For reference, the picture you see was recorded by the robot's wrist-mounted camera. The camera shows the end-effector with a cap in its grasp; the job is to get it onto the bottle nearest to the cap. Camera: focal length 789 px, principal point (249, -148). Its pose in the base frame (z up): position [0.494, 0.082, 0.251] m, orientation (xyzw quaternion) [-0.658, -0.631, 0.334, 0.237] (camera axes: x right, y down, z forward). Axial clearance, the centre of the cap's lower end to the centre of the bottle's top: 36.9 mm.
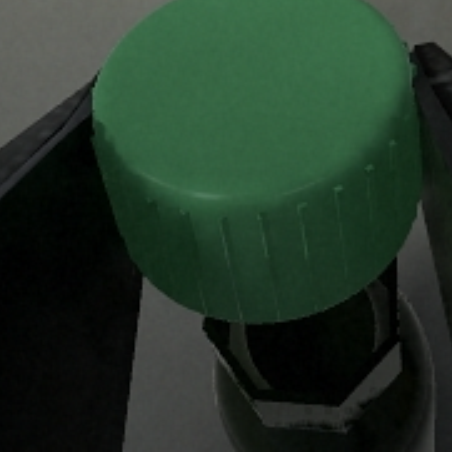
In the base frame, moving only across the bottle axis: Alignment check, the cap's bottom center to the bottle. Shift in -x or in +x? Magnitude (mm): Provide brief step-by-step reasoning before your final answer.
Move right ≈ 0.4 mm, along [-0.26, 0.97, 0.00]
Move away from the camera ≈ -0.2 mm, along [-0.97, -0.26, 0.00]
x: 0.4 × -0.26 + -0.2 × -0.97 = 0.1 mm
Answer: +x, 0.1 mm

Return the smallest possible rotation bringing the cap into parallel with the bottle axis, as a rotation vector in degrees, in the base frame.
[0, 16, 0]

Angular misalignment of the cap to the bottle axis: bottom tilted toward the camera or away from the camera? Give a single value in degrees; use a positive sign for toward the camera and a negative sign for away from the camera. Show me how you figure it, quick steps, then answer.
If it were straight, the cap would be seen about 26° from end-on
It's seen about 41° from end-on
Its upper end leans 41 - 26 = 15° away from the camera, so its bottom points toward the camera
Answer: 15

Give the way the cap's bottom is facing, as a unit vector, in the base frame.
[0.27, 0.00, -0.96]
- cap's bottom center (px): (267, 178)
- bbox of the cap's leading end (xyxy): [118, 72, 422, 327]
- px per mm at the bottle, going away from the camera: 7.1
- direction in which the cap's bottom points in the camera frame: [0.13, 0.89, 0.44]
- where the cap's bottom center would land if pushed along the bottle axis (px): (298, 289)
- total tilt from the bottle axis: 16 degrees
